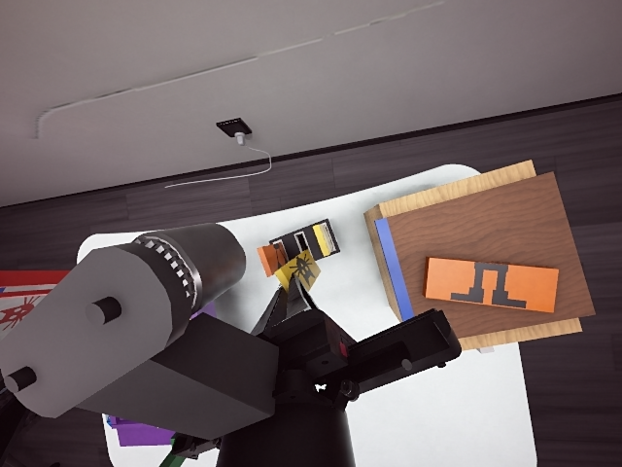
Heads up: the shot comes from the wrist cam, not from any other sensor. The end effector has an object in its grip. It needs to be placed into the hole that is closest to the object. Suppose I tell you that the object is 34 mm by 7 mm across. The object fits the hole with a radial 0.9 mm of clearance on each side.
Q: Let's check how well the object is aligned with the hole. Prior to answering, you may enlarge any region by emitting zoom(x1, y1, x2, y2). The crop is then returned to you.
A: zoom(260, 210, 360, 310)
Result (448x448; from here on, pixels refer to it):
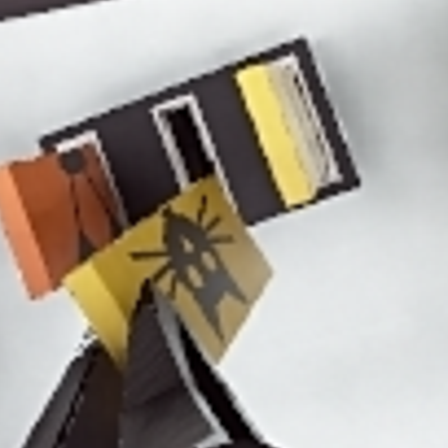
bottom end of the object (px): x=233, y=229
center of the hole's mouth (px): x=194, y=162
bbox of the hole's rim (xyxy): [158, 100, 231, 223]
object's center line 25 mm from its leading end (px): x=212, y=252
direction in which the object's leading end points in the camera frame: [0.23, -0.10, 0.97]
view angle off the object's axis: 19 deg

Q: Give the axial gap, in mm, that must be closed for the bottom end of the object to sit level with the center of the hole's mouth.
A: Unclear from nearly end-on: probably 9 to 37 mm. A side view would help.
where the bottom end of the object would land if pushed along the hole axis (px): x=243, y=217
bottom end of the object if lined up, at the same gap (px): x=180, y=169

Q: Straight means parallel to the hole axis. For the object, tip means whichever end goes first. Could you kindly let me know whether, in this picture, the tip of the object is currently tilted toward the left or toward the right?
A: The tip is tilted toward the right.

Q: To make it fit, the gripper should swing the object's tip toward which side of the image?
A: Left

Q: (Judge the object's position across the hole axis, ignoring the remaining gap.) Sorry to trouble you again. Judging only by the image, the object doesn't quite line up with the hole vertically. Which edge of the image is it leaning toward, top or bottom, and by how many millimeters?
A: Bottom, 17.2 mm

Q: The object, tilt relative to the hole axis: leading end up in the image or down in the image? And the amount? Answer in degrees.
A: up, 4 deg

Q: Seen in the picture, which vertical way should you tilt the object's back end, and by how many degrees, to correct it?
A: Up, 4°

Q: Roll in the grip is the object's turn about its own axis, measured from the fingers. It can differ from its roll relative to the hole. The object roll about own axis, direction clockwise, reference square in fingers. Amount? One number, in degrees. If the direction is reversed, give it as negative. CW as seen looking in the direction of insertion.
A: 0

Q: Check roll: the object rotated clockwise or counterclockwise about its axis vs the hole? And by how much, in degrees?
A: counterclockwise, 11 deg

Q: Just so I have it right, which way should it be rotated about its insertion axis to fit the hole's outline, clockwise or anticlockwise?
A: Clockwise
